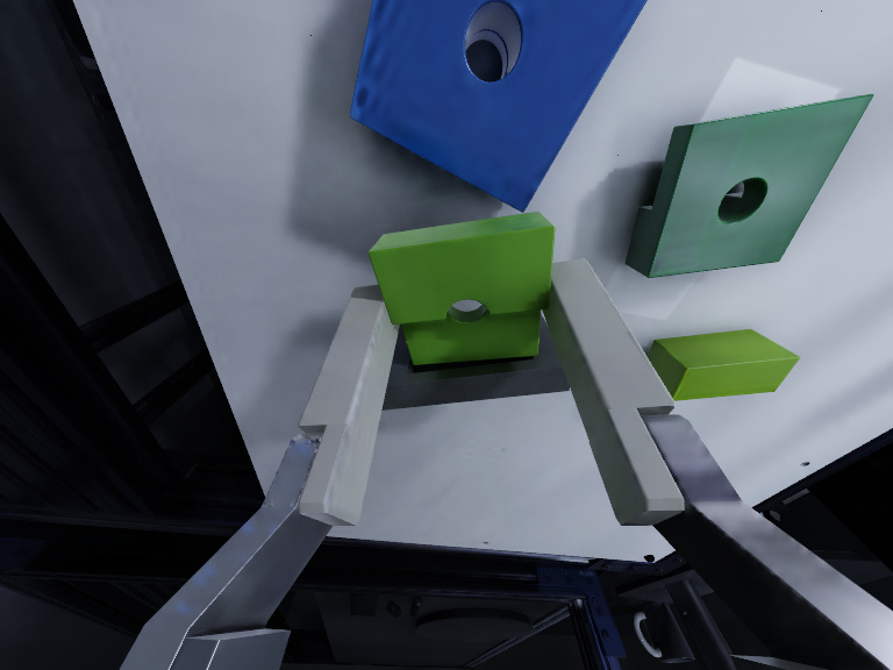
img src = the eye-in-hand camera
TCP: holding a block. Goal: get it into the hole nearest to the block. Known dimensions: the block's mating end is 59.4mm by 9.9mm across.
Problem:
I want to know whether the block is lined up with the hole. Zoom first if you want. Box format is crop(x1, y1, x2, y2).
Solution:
crop(350, 120, 600, 370)
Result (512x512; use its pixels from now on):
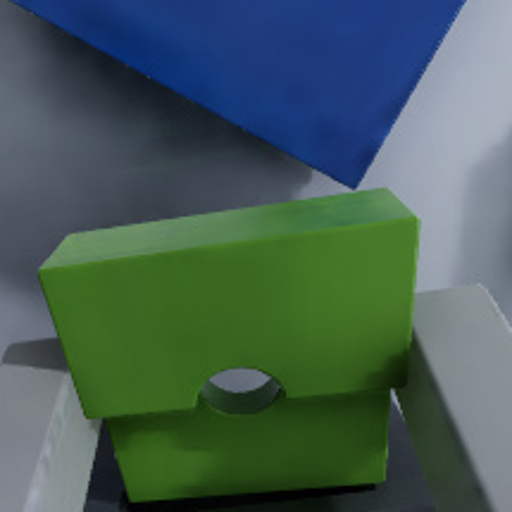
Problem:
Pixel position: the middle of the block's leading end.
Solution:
(253,479)
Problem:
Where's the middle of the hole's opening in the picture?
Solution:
(242,491)
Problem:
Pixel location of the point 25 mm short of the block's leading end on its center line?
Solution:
(242,390)
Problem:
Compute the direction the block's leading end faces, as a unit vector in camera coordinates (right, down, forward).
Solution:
[0.15, 0.80, 0.58]
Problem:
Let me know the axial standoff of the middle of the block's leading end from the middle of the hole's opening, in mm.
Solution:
1.4
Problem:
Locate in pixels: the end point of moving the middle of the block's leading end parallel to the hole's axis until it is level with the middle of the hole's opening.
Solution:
(253,483)
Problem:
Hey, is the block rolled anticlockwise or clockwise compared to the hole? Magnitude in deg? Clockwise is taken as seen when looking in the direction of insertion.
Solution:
3° clockwise
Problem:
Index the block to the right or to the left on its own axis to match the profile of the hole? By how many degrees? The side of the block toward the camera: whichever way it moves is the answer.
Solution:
3° right
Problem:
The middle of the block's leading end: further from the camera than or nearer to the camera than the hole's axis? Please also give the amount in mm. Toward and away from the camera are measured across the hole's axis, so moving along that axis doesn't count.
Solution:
2.2 mm further
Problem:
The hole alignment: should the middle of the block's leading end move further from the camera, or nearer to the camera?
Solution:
Nearer
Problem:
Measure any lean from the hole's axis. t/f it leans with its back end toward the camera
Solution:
true
